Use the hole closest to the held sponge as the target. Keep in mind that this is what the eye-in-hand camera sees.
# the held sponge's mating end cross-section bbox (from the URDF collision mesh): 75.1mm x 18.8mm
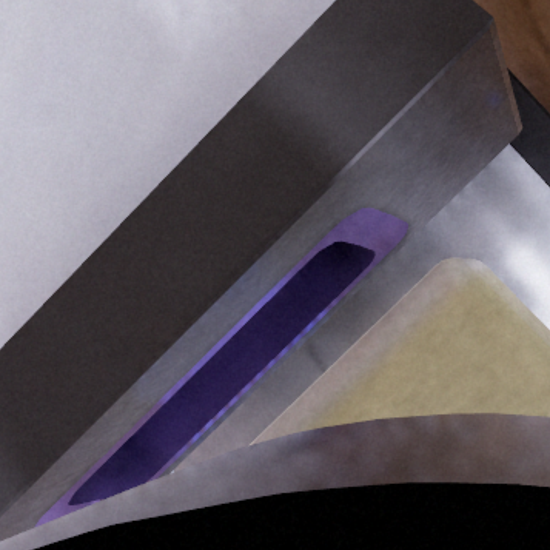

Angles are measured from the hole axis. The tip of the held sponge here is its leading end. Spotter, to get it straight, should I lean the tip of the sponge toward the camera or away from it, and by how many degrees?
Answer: Away from the camera, 5.2°
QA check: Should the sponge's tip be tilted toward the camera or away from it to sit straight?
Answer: The tip should be tilted 5.2° away from the camera.
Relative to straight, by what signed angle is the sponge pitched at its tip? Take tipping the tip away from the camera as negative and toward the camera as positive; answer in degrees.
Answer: +5.2°
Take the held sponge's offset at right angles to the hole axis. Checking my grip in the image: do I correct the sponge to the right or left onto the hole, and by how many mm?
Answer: Left, 18 mm
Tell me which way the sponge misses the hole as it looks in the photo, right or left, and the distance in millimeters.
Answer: Right, 18 millimeters
